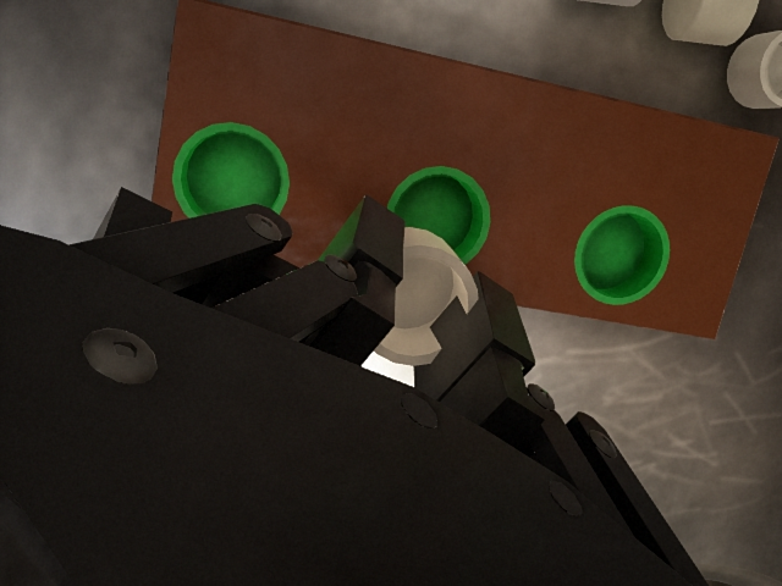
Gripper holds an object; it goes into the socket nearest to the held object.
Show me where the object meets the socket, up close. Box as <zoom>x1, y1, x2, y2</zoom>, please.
<zoom>190, 70, 540, 420</zoom>
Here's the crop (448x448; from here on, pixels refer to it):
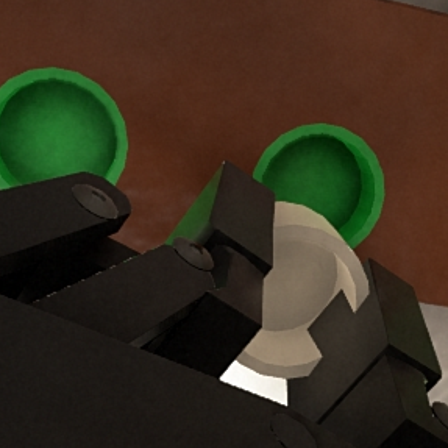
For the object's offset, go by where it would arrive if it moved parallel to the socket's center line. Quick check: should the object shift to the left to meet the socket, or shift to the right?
It should shift to the right.
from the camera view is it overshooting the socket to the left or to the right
to the left
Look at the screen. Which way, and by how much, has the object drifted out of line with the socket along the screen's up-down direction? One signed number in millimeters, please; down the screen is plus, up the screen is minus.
+6 mm
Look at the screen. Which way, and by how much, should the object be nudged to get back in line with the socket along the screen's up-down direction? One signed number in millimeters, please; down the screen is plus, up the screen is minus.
-6 mm
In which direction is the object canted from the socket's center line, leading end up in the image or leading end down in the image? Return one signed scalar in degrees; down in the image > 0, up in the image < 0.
-3
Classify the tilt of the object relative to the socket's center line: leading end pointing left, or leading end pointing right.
right
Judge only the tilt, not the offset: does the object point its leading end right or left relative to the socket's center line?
right
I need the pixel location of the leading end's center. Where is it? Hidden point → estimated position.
x=276, y=270
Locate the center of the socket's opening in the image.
x=318, y=193
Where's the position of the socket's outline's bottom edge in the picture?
x=317, y=251
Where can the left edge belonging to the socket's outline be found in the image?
x=259, y=194
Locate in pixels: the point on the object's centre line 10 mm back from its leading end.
x=285, y=293
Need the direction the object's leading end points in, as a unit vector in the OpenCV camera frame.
[-0.10, -0.29, 0.95]
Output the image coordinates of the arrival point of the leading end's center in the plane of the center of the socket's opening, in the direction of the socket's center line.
x=245, y=229
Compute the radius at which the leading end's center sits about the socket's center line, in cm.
1.3 cm
